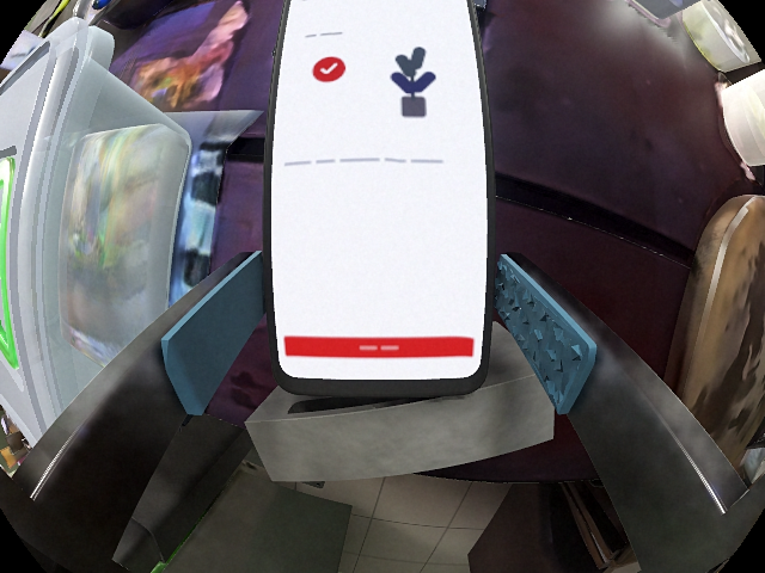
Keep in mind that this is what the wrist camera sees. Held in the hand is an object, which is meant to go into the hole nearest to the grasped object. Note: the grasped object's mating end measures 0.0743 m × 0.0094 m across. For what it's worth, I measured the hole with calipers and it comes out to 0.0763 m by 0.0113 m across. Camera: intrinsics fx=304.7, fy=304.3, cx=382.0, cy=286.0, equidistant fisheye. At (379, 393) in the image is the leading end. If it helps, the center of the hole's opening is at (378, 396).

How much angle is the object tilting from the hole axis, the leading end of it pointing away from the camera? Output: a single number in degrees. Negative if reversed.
4

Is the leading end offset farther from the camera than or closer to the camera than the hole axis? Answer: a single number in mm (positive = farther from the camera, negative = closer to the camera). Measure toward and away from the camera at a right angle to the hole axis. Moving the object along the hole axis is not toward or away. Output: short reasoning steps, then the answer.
Leading end at (379, 393), hole at (378, 396)
Gap along the axis ≈ 6.6 mm
Pushed straight in, it lands at (383, 409)
Its miss has a component of 14.0 px closer to the camera
Scale that way ≈ 1.2 px/mm
Offset = 14.0 / 1.2 = 11.7 mm
So: -11.7

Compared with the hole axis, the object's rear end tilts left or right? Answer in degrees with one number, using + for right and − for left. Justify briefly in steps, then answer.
Leading end at (379, 393)
50 mm back along its center line: (378, 247)
If it were straight, that would be at (345, 251)
The difference has a component of 33.2 px right
At about 3.17 px/mm, that's 33.2 / 3.17 = 10.5 mm
Its rear end leans asin(10.5 / 50) = 12° that way, so its leading end points left
So: 12

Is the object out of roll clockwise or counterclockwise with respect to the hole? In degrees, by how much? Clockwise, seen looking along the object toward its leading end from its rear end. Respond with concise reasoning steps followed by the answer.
Across its leading end, its midline runs from (287, 390) to (472, 390)
Matched to the hole, that would run from (289, 387) to (474, 393)
So it's rolled about 4° counterclockwise
So: 4° counterclockwise
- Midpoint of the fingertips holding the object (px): (379, 279)
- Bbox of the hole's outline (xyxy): [285, 371, 477, 414]
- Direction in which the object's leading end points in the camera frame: [0.00, 0.99, 0.14]
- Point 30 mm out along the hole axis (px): (359, 324)
